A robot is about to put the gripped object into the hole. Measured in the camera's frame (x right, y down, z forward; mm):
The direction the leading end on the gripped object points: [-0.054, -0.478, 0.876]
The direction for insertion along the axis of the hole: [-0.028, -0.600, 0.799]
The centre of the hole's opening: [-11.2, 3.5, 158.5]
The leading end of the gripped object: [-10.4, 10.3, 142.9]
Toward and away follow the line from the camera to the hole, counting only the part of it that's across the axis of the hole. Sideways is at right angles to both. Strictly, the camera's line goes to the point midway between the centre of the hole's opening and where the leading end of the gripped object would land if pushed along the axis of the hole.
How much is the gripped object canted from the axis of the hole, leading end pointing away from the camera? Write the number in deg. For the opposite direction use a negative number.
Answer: +8.4
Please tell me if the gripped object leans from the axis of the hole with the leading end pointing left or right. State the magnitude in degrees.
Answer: Left, 0.8°
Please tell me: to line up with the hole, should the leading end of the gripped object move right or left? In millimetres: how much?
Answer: 0 mm
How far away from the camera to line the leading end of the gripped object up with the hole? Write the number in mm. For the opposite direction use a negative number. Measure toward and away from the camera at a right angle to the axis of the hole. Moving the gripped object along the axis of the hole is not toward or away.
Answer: +4
